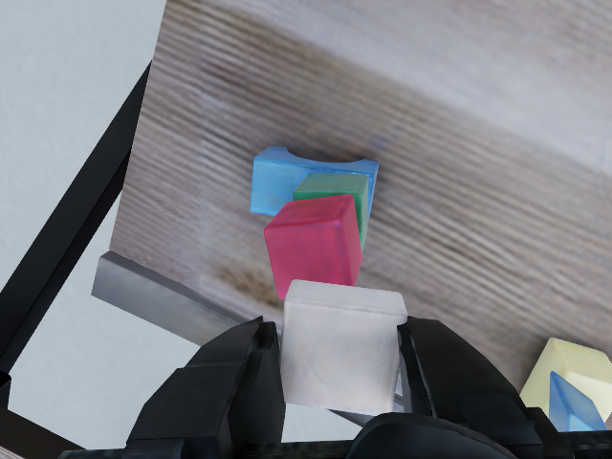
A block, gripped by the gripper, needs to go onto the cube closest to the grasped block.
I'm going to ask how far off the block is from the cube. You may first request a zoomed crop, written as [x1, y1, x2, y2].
[160, 109, 510, 459]
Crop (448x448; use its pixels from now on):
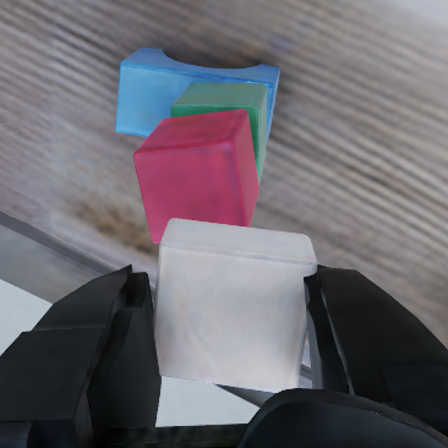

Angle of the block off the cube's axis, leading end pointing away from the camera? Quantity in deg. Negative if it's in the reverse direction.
11

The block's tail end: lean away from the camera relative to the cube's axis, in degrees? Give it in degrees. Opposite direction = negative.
-11

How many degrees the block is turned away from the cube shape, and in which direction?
15° clockwise

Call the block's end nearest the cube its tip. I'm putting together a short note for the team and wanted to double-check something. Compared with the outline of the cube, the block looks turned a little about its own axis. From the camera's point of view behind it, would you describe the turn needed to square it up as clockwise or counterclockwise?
Counterclockwise

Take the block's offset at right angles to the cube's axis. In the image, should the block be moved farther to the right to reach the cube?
No

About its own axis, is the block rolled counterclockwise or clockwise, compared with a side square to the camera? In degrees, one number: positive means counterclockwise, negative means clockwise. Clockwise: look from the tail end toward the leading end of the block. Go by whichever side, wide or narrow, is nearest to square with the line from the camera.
-4

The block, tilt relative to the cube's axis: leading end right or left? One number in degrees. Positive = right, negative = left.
-4

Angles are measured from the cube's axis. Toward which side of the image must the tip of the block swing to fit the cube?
Right

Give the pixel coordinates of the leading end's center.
(231, 286)

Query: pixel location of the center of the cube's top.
(189, 196)

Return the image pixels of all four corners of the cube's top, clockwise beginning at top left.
(129, 150), (233, 140), (249, 241), (151, 245)

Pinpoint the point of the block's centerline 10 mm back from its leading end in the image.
(230, 308)

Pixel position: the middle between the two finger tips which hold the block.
(229, 311)

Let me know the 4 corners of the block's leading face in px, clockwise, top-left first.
(169, 215), (310, 233), (291, 354), (158, 335)

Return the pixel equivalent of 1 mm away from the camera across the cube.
3.1

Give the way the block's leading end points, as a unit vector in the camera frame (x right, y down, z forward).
[0.10, -0.22, 0.97]

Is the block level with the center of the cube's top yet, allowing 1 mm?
no

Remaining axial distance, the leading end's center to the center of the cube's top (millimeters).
34.4 mm

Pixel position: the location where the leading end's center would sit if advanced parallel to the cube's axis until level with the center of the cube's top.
(250, 214)
